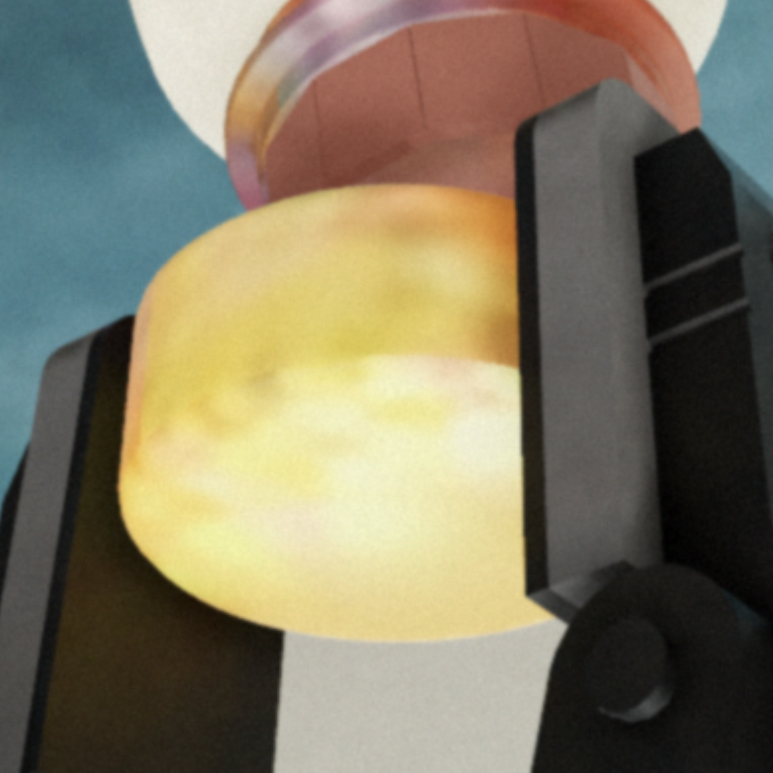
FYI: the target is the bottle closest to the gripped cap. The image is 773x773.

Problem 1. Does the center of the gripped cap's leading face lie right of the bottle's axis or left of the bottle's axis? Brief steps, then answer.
Leading end at (400, 331), bottle at (491, 279)
Gap along the axis ≈ 4.9 mm
Pushed straight on, it lands at (392, 283)
Its miss has a component of 97.4 px left
Scale that way ≈ 13.24 px/mm
Offset = 97.4 / 13.24 = 7.4 mm
Answer: left
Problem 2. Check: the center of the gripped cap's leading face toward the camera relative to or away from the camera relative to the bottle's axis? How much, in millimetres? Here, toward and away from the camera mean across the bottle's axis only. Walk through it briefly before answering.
Leading end at (400, 331), bottle at (491, 279)
Gap along the axis ≈ 4.9 mm
Pushed straight on, it lands at (392, 283)
Its miss has a component of 13.6 px toward the camera
Scale that way ≈ 9.21 px/mm
Offset = 13.6 / 9.21 = 1.5 mm
Answer: 1.5 mm toward
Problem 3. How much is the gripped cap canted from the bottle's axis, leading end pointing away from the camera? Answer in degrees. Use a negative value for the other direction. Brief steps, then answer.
Leading end at (400, 331)
10 mm back along its center line: (397, 448)
If it were straight, that would be at (415, 436)
The difference has a component of 10.8 px away from the camera
At about 9.27 px/mm, that's 10.8 / 9.27 = 1.2 mm
Its rear end leans asin(1.2 / 10) = 7° that way, so its leading end points toward the camera
Answer: -7
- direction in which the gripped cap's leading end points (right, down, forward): [0.02, -0.73, 0.68]
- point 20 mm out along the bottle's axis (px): (533, 488)
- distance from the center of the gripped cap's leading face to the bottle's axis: 7.5 mm
